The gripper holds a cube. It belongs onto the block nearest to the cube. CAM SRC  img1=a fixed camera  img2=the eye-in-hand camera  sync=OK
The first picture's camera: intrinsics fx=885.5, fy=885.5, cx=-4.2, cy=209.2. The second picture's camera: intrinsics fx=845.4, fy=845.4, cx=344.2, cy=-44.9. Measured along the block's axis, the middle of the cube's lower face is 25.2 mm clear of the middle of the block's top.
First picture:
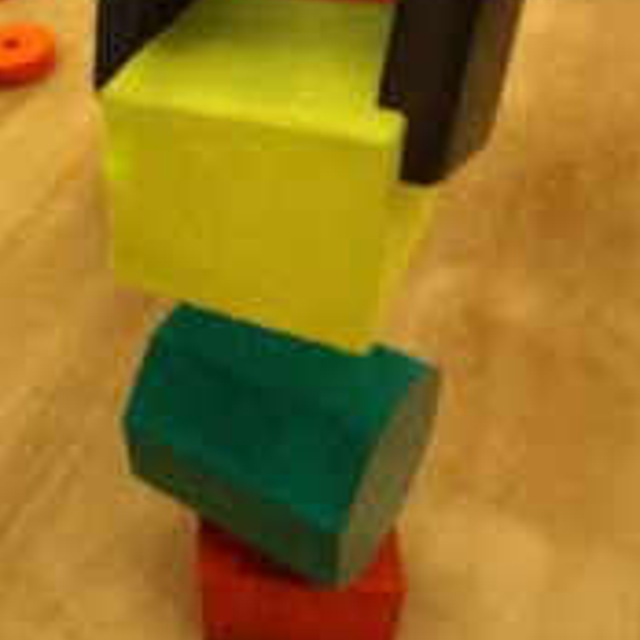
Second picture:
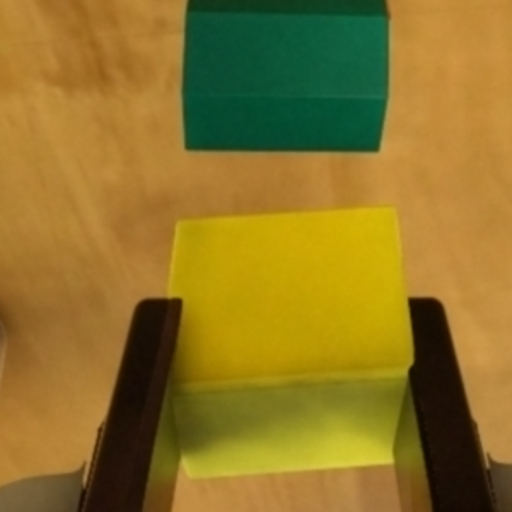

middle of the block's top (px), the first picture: (279, 345)
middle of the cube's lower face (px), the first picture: (273, 245)
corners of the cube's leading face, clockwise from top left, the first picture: (204, 159), (438, 206), (367, 361), (111, 284)
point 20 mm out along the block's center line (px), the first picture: (277, 251)
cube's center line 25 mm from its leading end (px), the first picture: (269, 89)
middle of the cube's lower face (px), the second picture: (293, 257)
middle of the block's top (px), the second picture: (284, 125)
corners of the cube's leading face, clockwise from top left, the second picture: (177, 211), (394, 195), (395, 298), (204, 312)
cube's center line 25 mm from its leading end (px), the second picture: (294, 413)
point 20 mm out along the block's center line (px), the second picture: (284, 215)
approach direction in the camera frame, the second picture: [-0.06, -0.61, 0.79]
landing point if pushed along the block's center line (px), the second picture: (292, 140)
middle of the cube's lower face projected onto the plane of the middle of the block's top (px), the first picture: (275, 368)
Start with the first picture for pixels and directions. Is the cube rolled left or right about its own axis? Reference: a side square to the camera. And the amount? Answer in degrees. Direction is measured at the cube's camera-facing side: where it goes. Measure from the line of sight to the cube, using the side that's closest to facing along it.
left, 22°
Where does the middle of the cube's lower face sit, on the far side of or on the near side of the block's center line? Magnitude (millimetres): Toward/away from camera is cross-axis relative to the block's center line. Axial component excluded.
near side, 4.6 mm
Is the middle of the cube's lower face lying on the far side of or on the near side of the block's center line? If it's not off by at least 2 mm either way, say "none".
near side
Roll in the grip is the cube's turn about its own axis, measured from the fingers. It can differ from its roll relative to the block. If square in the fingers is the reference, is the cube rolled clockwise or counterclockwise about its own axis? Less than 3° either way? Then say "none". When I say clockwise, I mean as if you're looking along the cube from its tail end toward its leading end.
counterclockwise
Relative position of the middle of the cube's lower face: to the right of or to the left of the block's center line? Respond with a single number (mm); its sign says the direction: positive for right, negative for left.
-0.6
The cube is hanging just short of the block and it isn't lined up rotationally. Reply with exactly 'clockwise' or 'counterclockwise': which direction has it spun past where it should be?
counterclockwise
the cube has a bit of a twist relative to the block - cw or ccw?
ccw
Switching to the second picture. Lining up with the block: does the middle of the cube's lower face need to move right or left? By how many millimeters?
left, 1.5 mm
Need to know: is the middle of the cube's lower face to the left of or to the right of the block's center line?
right
